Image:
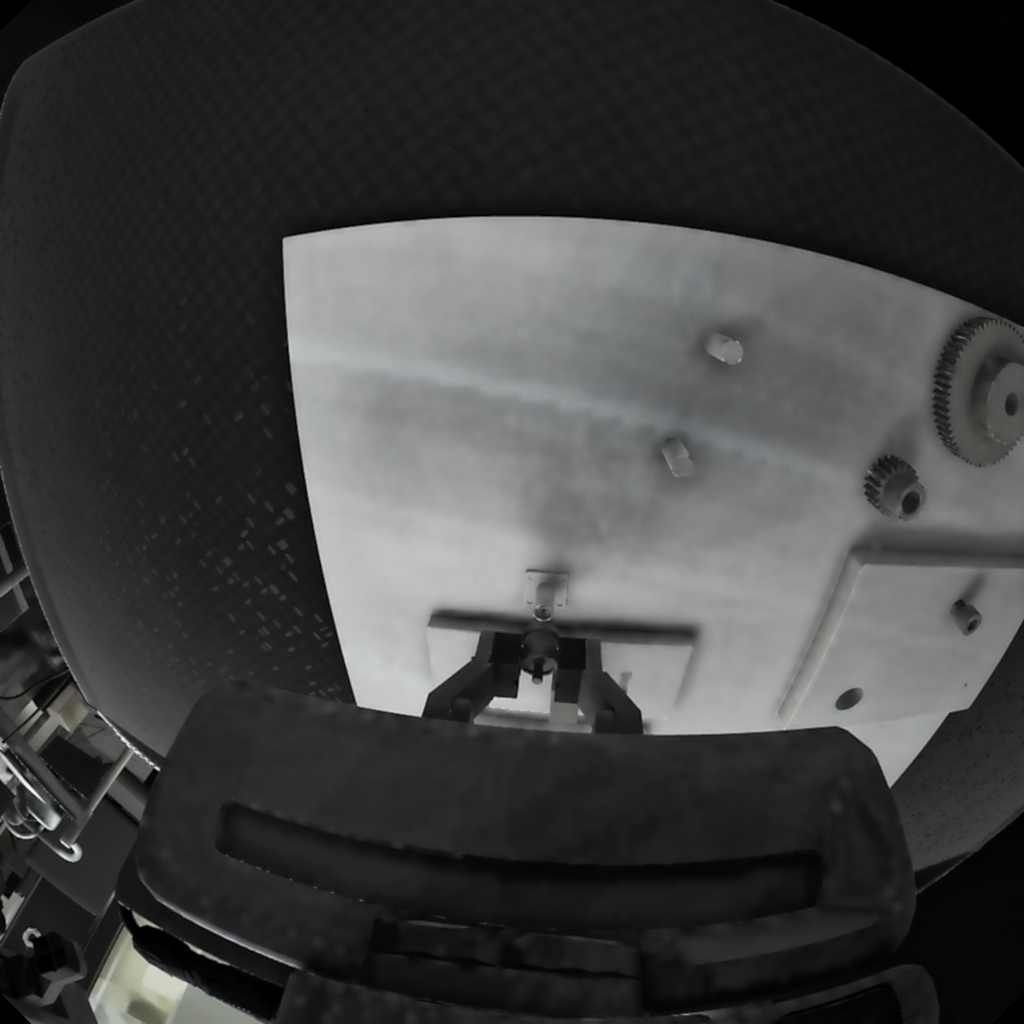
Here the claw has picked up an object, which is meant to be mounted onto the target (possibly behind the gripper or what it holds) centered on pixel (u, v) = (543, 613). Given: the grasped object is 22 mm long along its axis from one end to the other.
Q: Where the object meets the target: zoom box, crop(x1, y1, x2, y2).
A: crop(490, 600, 600, 710)
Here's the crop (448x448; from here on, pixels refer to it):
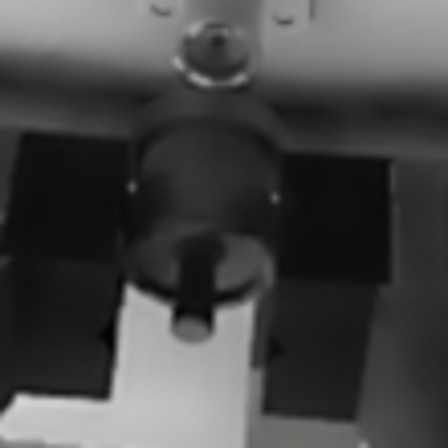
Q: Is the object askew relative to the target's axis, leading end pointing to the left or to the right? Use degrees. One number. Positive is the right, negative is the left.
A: -1
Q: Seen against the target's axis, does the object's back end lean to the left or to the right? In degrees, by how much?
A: 1° right
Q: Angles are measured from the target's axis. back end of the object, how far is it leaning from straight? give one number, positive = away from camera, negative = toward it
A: +7°
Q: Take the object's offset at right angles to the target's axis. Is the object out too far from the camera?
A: Yes
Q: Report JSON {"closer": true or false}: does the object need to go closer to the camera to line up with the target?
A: {"closer": true}
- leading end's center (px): (208, 140)
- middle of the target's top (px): (217, 55)
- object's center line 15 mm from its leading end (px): (197, 269)
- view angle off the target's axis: 39°
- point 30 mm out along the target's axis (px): (191, 280)
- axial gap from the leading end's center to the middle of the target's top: 9.6 mm
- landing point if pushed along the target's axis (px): (216, 74)
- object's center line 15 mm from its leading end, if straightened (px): (195, 254)
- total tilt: 7°
